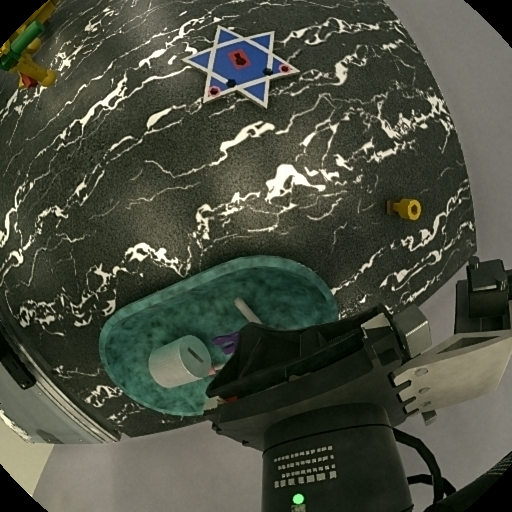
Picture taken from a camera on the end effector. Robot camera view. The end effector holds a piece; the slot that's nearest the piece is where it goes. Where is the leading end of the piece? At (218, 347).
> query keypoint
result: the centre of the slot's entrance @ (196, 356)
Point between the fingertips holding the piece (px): (261, 327)
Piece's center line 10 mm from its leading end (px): (227, 343)
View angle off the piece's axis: 59°
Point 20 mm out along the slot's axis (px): (212, 349)
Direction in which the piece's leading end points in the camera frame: [-0.85, 0.49, 0.21]
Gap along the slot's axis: 23 mm
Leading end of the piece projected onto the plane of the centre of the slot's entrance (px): (200, 354)
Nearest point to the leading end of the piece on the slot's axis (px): (214, 348)
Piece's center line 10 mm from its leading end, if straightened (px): (227, 343)

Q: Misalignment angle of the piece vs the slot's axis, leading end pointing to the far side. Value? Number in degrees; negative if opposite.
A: -2

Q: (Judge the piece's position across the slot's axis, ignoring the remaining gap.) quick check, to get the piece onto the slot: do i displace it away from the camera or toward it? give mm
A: toward the camera, 7 mm

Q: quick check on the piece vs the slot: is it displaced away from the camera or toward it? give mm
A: away from the camera, 7 mm

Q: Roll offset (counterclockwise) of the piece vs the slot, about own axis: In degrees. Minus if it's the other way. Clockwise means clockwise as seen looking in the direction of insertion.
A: 3

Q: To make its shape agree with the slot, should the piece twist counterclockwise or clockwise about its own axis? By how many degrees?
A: Clockwise, 3°
